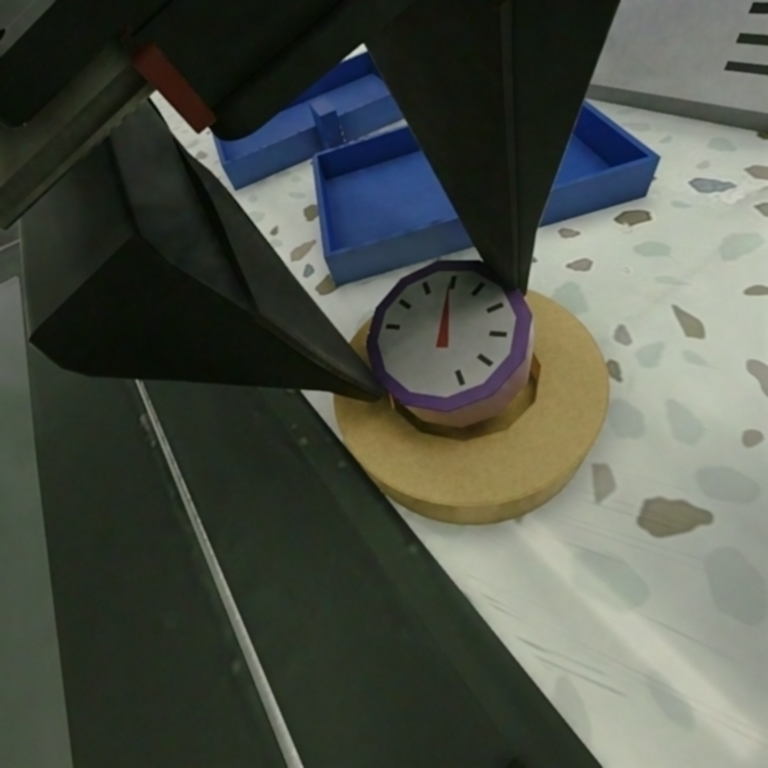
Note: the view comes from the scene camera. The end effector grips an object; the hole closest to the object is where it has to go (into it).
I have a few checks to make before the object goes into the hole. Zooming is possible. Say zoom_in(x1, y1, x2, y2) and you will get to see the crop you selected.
zoom_in(320, 190, 620, 490)
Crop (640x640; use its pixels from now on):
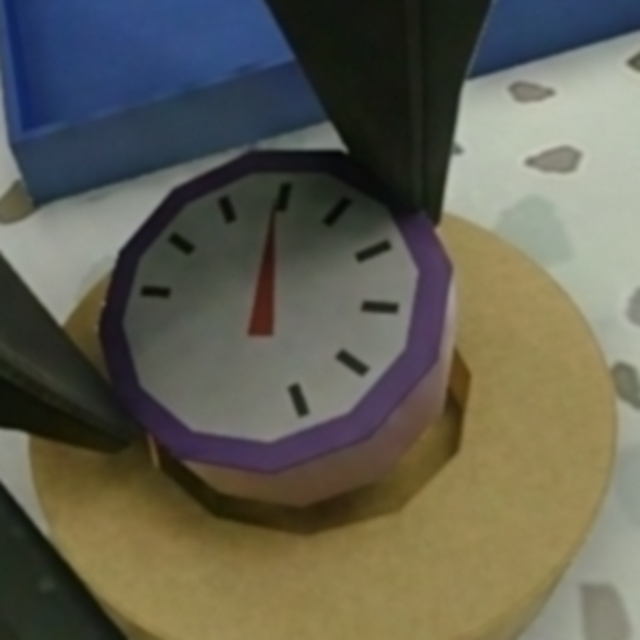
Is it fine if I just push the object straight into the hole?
Not yet. Swing the object's rear end 9 deg right and 14 deg farther from the camera, pivoting on its bottom. Then guide it straight in.
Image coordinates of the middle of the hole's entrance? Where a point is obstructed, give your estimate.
(297, 386)
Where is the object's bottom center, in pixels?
(290, 355)
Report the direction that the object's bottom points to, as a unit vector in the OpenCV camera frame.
[0.36, 0.31, 0.88]
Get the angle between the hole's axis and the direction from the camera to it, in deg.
35 deg
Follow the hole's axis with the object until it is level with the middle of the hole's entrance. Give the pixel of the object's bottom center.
(293, 386)
